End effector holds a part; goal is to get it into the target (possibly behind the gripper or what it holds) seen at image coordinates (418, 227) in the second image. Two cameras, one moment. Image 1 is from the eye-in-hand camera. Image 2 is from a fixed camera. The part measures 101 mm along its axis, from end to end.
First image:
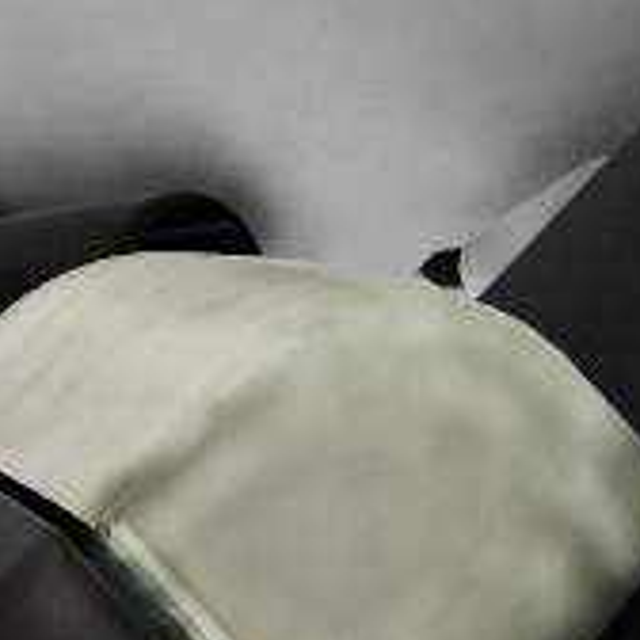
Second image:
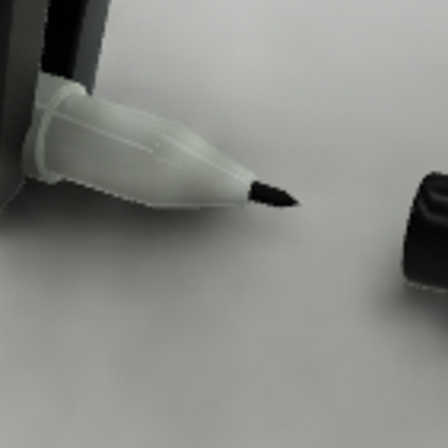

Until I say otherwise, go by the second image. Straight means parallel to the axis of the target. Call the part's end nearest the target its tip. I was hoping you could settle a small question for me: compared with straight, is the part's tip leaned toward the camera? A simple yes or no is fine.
No
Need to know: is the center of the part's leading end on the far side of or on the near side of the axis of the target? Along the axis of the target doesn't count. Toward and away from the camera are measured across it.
Far side
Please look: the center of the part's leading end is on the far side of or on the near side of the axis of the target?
Far side
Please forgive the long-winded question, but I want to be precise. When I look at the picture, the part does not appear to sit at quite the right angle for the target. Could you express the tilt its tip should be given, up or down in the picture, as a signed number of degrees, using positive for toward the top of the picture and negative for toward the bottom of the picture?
+2°
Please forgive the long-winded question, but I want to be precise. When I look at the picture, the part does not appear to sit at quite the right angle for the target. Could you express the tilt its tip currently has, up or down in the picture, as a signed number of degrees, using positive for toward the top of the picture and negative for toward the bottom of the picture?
-2°
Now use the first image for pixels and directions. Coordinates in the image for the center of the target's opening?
(197, 290)
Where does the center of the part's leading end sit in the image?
(415, 271)
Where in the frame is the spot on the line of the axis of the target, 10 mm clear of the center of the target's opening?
(335, 276)
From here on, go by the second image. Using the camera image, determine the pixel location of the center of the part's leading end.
(301, 204)
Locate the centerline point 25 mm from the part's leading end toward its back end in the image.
(70, 135)
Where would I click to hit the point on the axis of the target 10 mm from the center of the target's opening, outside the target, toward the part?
(311, 203)
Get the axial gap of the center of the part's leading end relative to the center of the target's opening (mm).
12.0 mm
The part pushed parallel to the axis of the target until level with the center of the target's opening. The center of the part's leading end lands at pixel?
(424, 232)
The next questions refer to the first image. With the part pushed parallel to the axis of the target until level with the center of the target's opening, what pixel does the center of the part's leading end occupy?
(248, 288)
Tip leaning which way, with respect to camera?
Away from the camera.
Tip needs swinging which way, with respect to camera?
Toward the camera.
